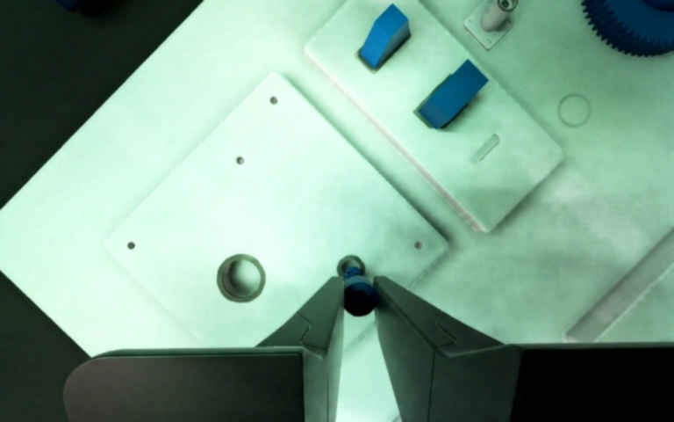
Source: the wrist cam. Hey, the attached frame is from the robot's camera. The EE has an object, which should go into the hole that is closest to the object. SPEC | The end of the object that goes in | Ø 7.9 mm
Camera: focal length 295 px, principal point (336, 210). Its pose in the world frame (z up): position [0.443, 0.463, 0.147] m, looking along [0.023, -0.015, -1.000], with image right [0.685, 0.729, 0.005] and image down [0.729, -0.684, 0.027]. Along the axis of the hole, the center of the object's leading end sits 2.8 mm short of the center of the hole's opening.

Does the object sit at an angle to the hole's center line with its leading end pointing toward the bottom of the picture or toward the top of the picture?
Up
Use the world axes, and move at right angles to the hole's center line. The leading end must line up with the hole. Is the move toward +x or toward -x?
-x
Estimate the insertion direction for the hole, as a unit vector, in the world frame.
[0.00, 0.00, -1.00]
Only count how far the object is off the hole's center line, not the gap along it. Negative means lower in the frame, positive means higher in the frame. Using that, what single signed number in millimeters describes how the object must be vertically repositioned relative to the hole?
+1.7 mm
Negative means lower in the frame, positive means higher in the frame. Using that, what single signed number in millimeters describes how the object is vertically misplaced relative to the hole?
-1.7 mm
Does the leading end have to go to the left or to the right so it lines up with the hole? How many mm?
1.0 mm left
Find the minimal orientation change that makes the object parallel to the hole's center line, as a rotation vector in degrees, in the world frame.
[-2, -3, 0]
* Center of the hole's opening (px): (351, 269)
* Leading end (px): (353, 275)
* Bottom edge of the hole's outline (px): (351, 279)
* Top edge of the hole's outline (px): (351, 259)
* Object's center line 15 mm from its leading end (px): (356, 286)
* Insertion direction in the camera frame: [0.00, -0.03, 1.00]
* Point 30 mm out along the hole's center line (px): (355, 289)
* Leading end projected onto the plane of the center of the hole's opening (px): (353, 273)
